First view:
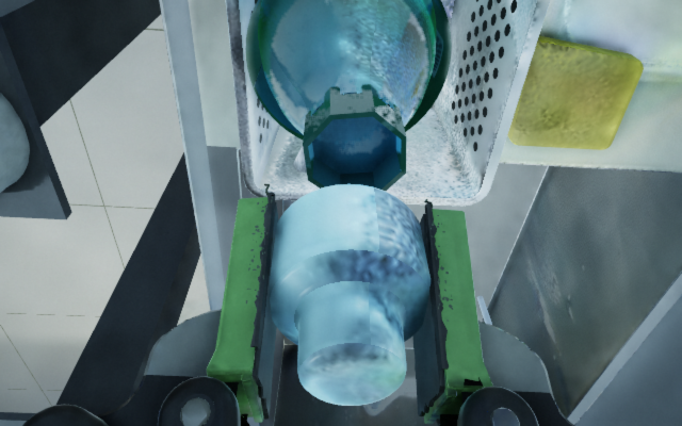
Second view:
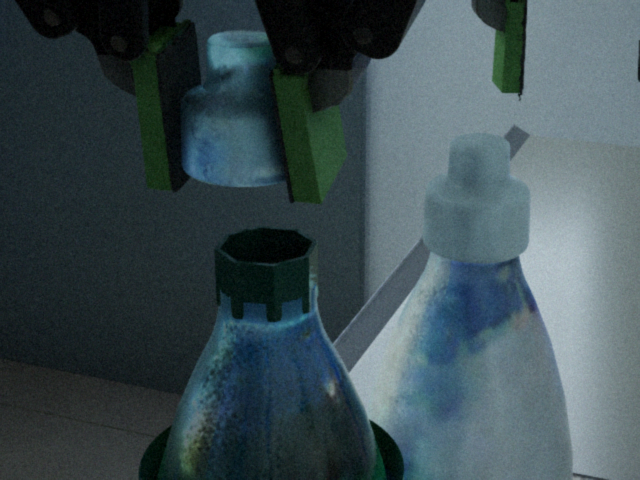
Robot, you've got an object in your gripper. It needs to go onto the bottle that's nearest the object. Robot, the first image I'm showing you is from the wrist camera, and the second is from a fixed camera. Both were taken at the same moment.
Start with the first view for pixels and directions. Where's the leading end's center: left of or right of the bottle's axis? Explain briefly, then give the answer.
Leading end at [347, 242], bottle at [355, 159]
Gap along the axis ≈ 25.3 mm
Pushed straight on, it lands at [345, 180]
Its miss has a component of 11.1 px left
Scale that way ≈ 3.65 px/mm
Offset = 11.1 / 3.65 = 3.0 mm
So: Left
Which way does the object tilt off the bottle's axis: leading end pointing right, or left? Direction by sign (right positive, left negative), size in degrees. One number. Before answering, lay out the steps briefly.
Leading end at [347, 242]
30 mm back along its center line: [351, 351]
If it were straight, that would be at [351, 352]
The difference has a component of 0.4 px left
At about 5.47 px/mm, that's 0.4 / 5.47 = 0.1 mm
Its rear end leans asin(0.1 / 30) = 0° that way
So: 0
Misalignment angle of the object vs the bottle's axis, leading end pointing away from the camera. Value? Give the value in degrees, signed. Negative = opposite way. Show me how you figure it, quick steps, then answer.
Leading end at [347, 242]
30 mm back along its center line: [351, 351]
If it were straight, that would be at [351, 352]
The difference has a component of 1.7 px toward the camera
At about 3.21 px/mm, that's 1.7 / 3.21 = 0.5 mm
Its rear end leans asin(0.5 / 30) = 1° that way, so its leading end points away from the camera
So: +1
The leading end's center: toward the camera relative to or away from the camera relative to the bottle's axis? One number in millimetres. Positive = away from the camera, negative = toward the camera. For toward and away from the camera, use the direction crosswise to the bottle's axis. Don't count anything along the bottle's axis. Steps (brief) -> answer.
The first view: leading end at [347, 242], bottle at [355, 159]
The second view: leading end at [246, 167], bottle at [266, 245]
Let g be the gap along the axis, d the offset away from the first view's camera, and s the offset to the right in the first view
s ≈ -3.0 mm
In the first view it looks 19.2 mm out along the axis: 0.53 g + 0.85 d + 0.02 s = 19.2
In the second view it looks 21.1 mm out along the axis: 0.92 g - 0.38 d - 0.11 s = 21.1
Solving: g = 25.4 mm, d = 6.8 mm
So: +6.8
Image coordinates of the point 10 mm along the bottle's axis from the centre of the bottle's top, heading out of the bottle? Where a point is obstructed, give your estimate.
[357, 180]
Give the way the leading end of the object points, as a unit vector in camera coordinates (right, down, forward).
[-0.01, -0.61, 0.79]
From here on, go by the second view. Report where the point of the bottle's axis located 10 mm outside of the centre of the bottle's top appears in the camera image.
[265, 212]
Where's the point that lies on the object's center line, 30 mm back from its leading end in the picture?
[243, 58]
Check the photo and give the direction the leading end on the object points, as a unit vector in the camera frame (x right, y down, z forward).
[0.00, 0.93, 0.37]
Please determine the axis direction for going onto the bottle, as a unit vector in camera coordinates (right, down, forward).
[0.00, 0.92, 0.39]
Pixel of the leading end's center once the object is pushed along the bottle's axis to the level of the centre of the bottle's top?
[249, 253]
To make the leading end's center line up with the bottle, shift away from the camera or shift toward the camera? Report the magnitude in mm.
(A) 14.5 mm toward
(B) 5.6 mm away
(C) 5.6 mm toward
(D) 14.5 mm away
B
